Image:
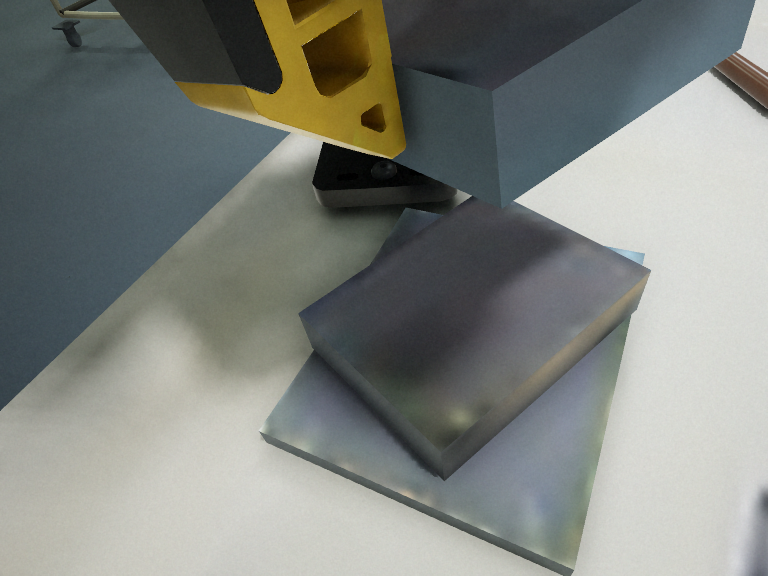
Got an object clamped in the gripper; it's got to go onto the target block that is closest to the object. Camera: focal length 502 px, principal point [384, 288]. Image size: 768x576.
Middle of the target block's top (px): [470, 292]
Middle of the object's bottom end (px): [493, 86]
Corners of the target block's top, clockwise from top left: [297, 312], [487, 184], [651, 270], [443, 461]
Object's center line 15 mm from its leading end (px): [488, 22]
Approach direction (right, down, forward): [0.13, 0.67, 0.73]
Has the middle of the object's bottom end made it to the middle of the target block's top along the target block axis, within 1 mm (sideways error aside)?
No
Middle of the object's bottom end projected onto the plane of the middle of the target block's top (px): [487, 275]
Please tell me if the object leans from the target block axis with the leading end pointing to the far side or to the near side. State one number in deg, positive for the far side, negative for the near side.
3
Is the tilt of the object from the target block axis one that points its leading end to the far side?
Yes
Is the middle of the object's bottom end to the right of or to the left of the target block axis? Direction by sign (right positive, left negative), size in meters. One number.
0.0054
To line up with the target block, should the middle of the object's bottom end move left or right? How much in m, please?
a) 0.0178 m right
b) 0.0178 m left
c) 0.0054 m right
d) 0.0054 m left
d
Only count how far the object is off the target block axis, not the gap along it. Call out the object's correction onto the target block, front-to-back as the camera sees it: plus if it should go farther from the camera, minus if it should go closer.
-7.5 mm
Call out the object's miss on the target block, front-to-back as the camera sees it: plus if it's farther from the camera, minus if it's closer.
+7.5 mm
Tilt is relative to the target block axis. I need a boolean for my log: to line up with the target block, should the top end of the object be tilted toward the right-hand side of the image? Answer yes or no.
yes
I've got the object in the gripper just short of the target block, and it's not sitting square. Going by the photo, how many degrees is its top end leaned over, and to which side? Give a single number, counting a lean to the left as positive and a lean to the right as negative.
6°
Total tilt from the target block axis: 7°
